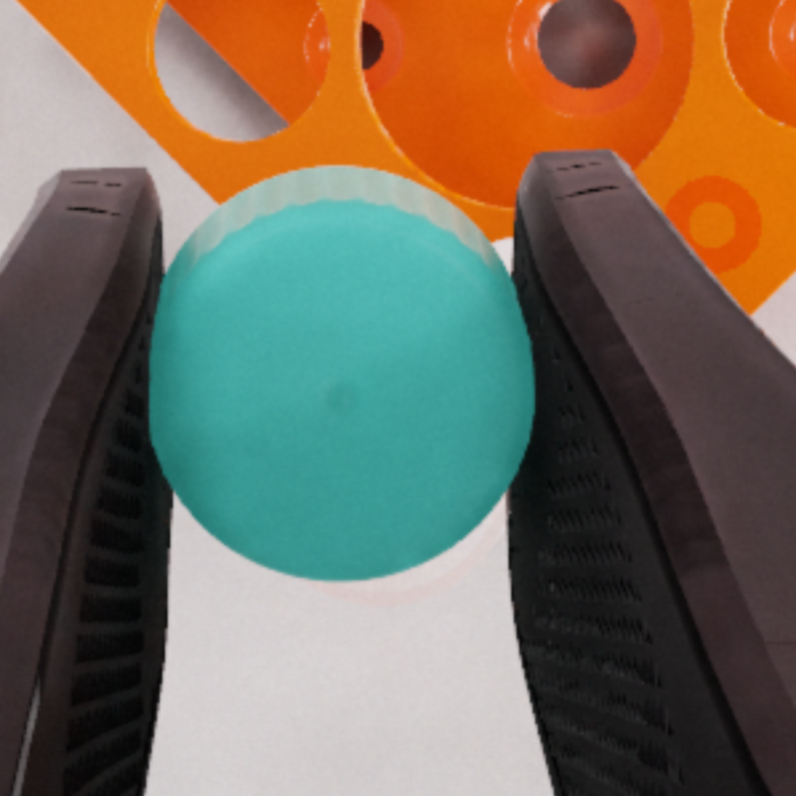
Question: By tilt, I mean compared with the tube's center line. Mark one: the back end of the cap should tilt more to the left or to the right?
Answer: left
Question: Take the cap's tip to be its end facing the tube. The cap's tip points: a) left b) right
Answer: a
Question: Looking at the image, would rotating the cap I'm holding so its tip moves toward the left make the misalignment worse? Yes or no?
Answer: Yes
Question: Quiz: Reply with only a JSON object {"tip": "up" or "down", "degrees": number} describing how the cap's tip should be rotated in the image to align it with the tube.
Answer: {"tip": "down", "degrees": 4}
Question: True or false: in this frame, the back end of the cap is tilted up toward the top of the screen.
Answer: False
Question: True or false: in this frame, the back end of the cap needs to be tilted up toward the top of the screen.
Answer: True
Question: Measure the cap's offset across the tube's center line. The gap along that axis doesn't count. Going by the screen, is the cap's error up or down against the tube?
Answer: The error is up on the screen.
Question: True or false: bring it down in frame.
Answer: True
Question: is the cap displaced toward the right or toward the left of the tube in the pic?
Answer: toward the left
